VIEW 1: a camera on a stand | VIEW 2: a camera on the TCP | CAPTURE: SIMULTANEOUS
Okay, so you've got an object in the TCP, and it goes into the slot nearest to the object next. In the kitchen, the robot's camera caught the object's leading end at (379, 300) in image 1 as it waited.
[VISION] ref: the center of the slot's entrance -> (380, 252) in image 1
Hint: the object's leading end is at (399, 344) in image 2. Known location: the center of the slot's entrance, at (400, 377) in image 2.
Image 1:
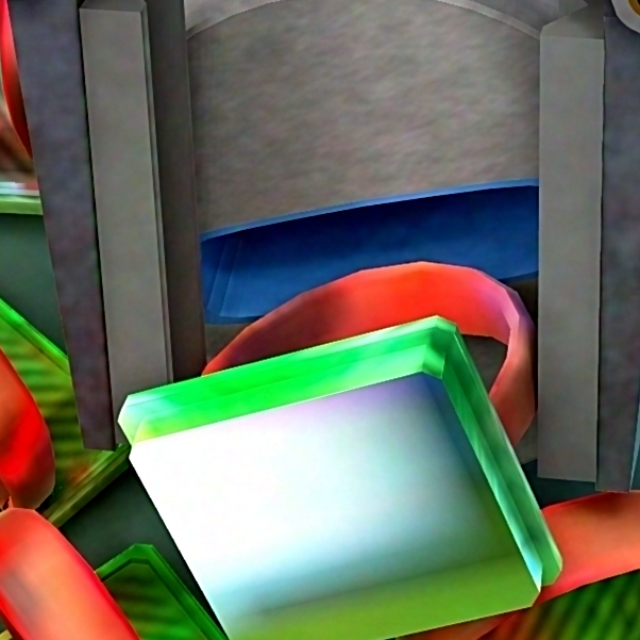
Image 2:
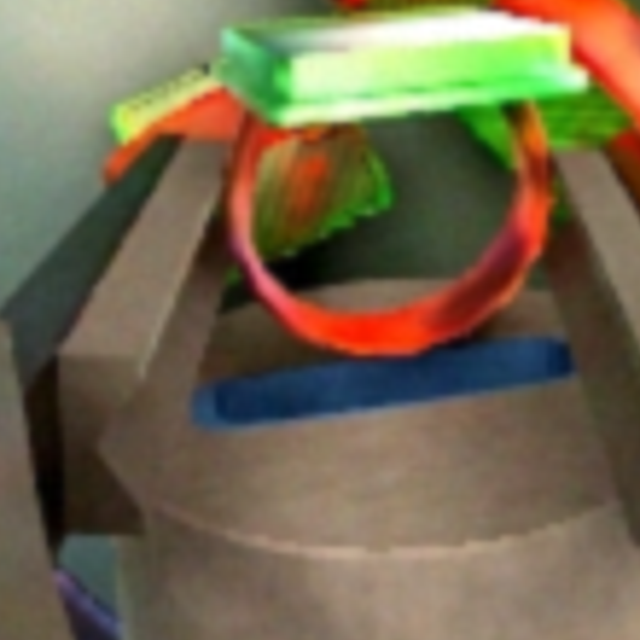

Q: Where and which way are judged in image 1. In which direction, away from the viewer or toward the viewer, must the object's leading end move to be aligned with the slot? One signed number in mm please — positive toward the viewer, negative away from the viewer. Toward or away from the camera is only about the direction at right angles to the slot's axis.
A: 6.2
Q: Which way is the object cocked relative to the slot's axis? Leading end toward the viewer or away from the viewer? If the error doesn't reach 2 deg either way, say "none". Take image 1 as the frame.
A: none
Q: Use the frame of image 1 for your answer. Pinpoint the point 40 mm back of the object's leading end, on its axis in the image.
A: (344, 486)
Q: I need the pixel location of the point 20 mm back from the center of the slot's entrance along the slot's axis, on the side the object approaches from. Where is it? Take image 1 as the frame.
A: (362, 342)
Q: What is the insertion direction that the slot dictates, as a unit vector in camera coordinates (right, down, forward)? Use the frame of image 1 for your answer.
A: [0.08, -0.61, 0.79]
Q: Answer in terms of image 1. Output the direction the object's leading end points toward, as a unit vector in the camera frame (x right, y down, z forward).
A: [0.08, -0.60, 0.80]
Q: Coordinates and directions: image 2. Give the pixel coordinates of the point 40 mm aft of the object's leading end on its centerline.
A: (387, 80)
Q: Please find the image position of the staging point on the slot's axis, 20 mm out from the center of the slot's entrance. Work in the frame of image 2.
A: (394, 242)
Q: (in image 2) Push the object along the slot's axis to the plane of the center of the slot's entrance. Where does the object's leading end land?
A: (400, 359)
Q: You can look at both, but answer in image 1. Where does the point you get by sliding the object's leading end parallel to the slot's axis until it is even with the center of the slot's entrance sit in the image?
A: (381, 290)
